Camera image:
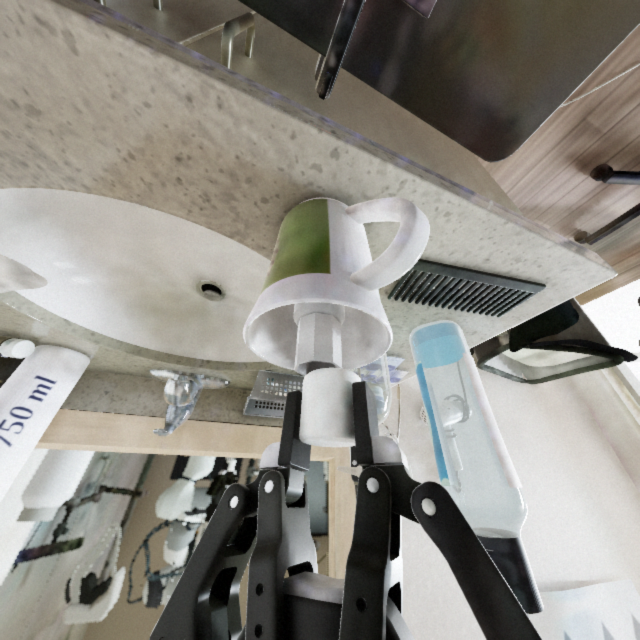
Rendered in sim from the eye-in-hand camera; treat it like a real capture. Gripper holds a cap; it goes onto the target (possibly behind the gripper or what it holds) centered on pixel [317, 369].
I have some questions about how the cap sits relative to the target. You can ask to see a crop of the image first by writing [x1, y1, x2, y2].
[260, 330, 420, 490]
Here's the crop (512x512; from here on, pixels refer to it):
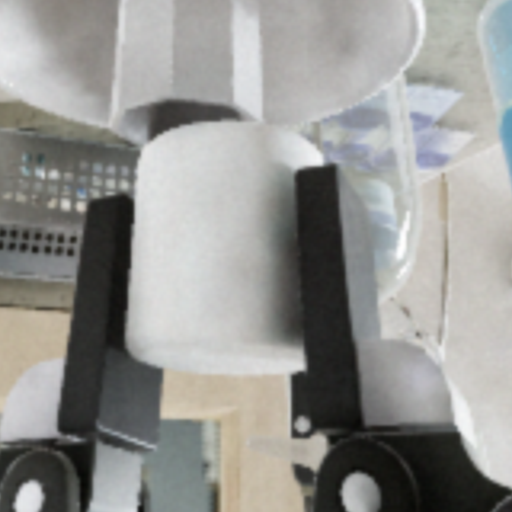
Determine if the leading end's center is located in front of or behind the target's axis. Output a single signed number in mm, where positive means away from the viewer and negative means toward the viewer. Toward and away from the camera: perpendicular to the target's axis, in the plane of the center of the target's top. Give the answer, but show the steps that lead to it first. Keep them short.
Leading end at [230, 156], target at [184, 126]
Gap along the axis ≈ 4.2 mm
Pushed straight on, it lands at [230, 135]
Its miss has a component of 8.2 px away from the viewer
Scale that way ≈ 2.03 px/mm
Offset = 8.2 / 2.03 = 4.0 mm
Final answer: 4.0
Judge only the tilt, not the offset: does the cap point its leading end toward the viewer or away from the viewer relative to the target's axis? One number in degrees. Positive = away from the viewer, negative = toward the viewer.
3
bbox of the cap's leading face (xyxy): [140, 117, 321, 189]
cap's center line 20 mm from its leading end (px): [230, 267]
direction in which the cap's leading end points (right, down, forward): [0.04, -0.80, 0.60]
